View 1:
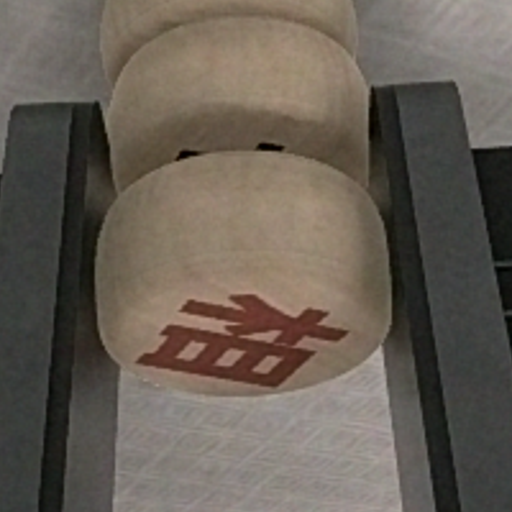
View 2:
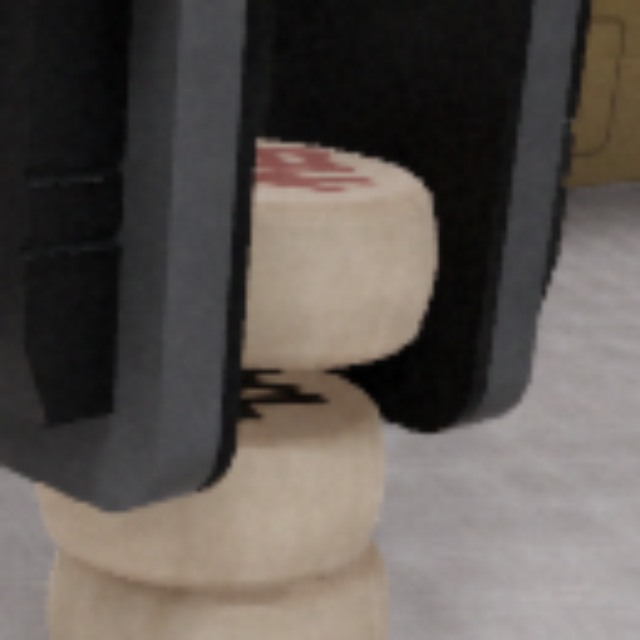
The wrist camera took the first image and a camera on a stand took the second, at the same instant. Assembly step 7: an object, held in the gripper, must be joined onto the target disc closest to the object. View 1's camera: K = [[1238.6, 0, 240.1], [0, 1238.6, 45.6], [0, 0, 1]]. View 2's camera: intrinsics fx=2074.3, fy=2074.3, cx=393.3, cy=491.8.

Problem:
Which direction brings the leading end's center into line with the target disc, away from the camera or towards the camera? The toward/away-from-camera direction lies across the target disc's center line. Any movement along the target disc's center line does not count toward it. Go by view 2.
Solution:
Away
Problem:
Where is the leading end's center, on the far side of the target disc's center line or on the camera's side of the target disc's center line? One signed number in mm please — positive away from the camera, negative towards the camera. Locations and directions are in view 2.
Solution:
-2
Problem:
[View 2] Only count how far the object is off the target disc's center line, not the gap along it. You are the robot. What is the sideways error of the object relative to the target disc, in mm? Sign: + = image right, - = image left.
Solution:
+2 mm
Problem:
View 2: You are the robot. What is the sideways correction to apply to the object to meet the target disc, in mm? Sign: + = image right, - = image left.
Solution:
-2 mm
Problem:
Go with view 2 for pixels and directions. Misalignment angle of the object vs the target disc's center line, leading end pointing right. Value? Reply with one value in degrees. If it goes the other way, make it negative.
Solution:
-1
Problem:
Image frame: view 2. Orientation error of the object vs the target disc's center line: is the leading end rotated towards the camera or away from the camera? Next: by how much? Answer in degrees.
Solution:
Away, 1°
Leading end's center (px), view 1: (240, 223)
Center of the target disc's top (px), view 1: (243, 186)
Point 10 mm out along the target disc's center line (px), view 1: (248, 287)
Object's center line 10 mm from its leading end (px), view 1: (245, 331)
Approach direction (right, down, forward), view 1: [-0.04, -0.78, 0.63]
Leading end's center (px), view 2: (248, 324)
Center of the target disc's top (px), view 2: (215, 390)
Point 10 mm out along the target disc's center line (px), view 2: (223, 249)
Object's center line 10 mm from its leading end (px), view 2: (258, 179)
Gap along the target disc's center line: 5 mm
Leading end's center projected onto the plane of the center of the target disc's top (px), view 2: (243, 398)
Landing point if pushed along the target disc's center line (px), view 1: (238, 171)
